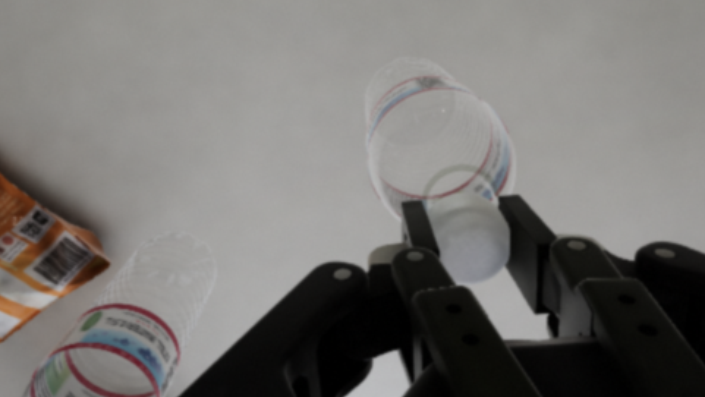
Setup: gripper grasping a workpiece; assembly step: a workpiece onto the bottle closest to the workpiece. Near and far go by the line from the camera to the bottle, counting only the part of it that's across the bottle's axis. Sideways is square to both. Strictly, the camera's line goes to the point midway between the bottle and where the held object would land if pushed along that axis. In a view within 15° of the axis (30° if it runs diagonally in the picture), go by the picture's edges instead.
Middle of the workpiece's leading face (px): (461, 232)
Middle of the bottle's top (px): (467, 214)
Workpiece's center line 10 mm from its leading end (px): (468, 245)
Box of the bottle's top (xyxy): [433, 183, 500, 244]
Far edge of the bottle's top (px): (479, 241)
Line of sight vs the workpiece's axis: 27°
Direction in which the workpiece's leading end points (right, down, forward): [-0.01, -0.26, 0.97]
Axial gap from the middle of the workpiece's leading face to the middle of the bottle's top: 2.2 mm
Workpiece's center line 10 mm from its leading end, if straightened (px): (468, 246)
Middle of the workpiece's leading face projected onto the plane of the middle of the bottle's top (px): (460, 229)
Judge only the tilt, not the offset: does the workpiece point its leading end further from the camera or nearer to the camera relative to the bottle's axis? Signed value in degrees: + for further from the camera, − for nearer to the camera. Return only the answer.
2
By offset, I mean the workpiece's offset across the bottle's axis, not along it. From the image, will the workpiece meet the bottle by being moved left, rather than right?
No
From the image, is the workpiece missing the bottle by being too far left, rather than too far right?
Yes
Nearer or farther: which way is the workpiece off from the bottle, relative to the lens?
Farther
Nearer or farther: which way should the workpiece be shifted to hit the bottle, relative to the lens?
Nearer
